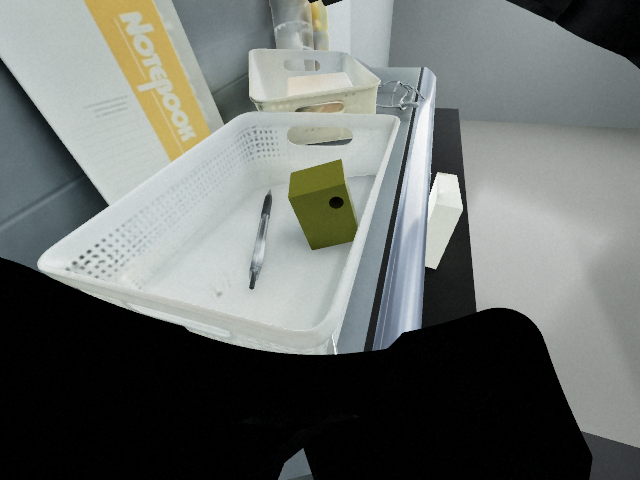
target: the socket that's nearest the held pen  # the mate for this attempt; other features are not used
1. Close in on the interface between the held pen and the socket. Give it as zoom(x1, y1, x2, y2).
zoom(220, 150, 460, 390)
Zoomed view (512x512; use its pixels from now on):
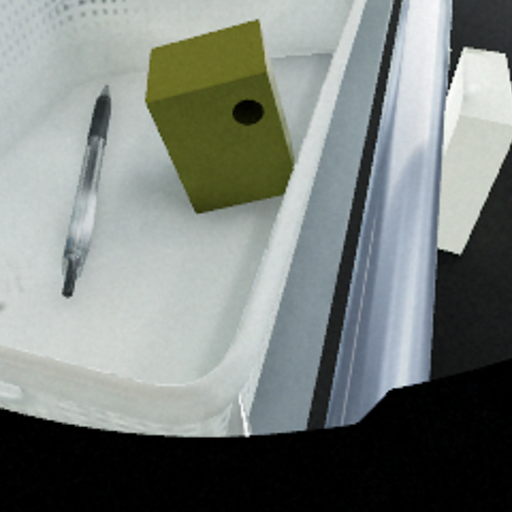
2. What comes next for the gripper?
Move the held pen 9.0 mm right and 6.8 mm to the far side. Then push it straight in.
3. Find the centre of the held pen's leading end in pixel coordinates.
(237, 397)
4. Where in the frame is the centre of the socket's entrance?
(248, 112)
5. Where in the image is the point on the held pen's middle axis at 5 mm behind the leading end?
(238, 418)
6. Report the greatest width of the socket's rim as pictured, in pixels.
32 px
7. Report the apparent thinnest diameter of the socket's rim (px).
26 px
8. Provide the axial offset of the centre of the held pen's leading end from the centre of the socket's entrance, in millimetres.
116.0 mm
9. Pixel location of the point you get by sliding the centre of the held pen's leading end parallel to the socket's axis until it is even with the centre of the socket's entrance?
(222, 99)
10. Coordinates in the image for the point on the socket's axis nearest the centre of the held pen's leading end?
(277, 409)
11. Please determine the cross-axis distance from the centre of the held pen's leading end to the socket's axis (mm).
11.2 mm
